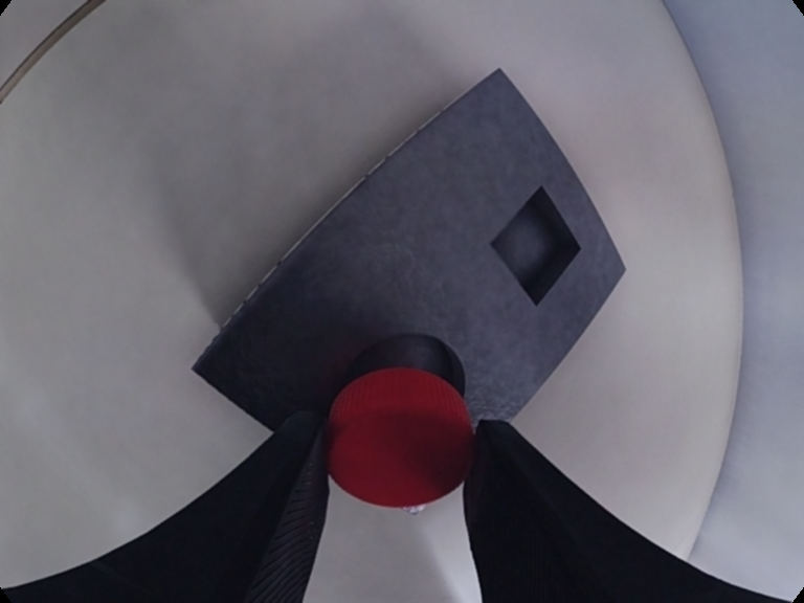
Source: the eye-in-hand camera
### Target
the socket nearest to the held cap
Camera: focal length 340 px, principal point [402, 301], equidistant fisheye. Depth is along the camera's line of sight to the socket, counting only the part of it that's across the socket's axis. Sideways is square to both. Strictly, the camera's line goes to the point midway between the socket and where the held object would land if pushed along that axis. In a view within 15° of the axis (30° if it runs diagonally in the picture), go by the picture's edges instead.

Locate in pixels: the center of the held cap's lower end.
[398, 427]
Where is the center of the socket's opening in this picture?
[405, 397]
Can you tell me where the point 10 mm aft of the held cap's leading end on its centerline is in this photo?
[399, 459]
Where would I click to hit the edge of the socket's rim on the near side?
[373, 343]
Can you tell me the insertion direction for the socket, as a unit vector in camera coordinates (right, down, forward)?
[-0.30, -0.18, 0.94]
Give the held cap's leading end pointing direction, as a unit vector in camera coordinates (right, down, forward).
[-0.02, -0.31, 0.95]
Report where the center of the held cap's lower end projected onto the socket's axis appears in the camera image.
[413, 409]
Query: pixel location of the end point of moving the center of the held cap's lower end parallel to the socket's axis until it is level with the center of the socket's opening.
[391, 414]
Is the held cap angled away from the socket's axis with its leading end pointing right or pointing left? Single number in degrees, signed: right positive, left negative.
17.1
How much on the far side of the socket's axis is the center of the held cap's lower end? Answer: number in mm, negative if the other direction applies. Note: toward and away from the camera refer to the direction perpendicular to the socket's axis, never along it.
2.0
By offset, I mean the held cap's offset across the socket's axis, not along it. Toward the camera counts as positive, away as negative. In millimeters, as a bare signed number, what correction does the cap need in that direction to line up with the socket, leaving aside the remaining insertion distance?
2.0
